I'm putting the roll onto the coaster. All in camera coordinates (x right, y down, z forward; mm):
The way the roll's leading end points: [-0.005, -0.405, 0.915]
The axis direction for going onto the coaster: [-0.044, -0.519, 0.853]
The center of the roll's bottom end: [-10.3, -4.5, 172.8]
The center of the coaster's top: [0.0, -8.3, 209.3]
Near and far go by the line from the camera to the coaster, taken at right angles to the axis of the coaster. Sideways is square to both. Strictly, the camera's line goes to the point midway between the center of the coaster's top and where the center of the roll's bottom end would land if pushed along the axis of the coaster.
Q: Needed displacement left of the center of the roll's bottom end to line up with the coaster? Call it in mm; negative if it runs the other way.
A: -11

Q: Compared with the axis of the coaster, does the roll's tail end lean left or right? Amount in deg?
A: Left, 2.0°

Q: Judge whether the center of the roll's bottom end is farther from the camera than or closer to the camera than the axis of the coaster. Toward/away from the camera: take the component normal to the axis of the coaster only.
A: Closer

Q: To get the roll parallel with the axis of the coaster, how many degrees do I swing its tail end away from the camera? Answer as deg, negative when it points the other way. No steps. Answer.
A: 7.5
